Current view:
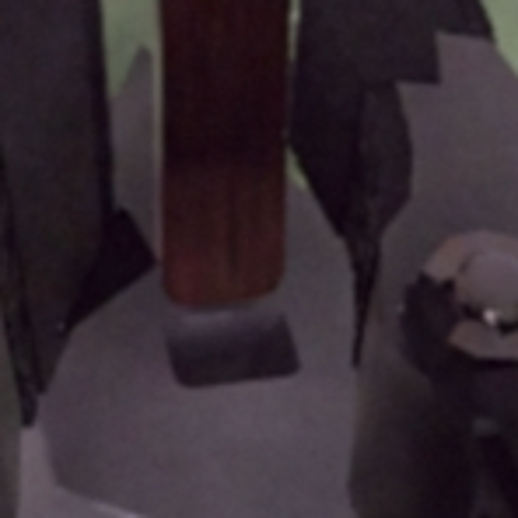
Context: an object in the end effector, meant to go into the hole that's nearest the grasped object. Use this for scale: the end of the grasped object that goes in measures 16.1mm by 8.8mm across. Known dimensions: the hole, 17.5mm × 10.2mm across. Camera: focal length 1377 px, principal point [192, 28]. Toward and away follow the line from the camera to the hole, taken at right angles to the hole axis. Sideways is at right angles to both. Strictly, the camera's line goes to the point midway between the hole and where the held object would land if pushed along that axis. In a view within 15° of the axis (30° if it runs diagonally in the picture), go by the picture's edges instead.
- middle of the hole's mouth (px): [231, 347]
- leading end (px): [220, 279]
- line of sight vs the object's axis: 34 deg
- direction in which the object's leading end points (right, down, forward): [0.01, 0.69, 0.72]
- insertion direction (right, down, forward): [-0.23, 0.67, 0.71]
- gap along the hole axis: 4.2 mm
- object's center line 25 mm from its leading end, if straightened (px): [271, 165]
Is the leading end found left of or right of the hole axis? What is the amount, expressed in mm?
left, 5.1 mm
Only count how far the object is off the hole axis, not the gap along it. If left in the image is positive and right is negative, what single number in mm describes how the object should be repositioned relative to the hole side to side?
-5.1 mm
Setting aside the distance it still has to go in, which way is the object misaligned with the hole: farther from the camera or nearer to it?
Farther
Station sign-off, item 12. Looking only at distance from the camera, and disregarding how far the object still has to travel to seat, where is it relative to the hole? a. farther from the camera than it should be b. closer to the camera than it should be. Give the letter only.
a
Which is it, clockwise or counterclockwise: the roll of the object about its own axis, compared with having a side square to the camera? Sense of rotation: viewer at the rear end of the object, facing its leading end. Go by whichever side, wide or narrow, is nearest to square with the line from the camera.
counterclockwise
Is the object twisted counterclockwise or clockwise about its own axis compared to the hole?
clockwise
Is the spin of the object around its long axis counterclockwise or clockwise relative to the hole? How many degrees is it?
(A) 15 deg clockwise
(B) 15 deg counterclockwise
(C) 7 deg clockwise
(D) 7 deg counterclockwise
C
